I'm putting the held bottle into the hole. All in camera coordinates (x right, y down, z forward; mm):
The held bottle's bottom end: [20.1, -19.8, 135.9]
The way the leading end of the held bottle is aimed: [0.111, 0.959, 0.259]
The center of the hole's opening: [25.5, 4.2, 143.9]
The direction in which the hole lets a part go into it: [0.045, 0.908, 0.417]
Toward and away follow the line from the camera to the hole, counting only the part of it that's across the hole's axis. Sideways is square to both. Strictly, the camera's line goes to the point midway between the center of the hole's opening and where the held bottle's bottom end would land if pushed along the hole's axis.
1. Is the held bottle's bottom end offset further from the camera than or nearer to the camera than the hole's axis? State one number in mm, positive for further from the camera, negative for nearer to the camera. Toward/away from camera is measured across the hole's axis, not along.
+2.0

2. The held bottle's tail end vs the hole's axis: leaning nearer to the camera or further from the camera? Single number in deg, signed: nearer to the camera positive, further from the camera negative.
-9

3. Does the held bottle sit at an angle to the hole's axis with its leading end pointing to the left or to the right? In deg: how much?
right, 5°

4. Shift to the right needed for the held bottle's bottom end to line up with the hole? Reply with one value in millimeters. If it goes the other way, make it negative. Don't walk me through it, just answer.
+4.6
